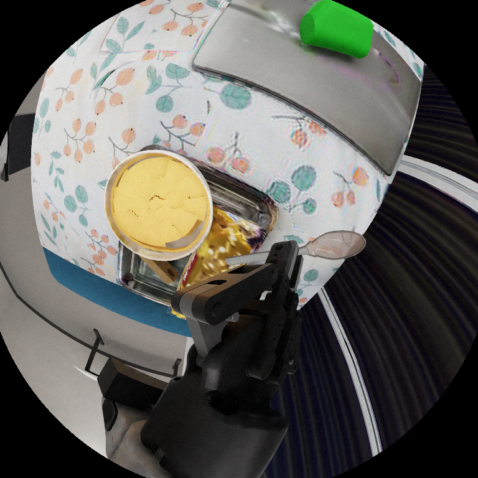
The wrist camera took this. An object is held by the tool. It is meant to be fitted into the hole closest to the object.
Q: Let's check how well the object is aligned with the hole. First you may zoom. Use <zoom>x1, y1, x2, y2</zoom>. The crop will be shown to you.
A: <zoom>120, 170, 270, 320</zoom>
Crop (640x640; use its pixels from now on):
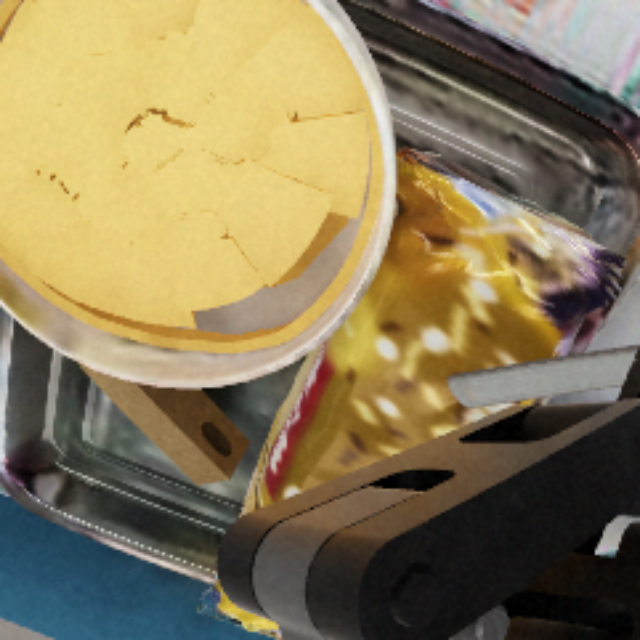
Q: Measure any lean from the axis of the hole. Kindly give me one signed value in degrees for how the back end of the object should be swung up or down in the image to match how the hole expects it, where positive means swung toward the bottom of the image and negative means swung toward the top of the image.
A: -5°
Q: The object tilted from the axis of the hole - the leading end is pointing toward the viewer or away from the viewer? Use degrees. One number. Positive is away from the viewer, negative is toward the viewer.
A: 7
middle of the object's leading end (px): (455, 392)
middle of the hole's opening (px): (216, 439)
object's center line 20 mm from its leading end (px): (519, 384)
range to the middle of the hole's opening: 25.8 cm
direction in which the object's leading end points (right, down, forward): [-0.80, 0.17, 0.57]
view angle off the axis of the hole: 38°
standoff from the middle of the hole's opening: 97 mm
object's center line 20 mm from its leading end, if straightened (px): (522, 376)
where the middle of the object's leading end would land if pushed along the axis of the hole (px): (219, 445)
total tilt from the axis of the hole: 8°
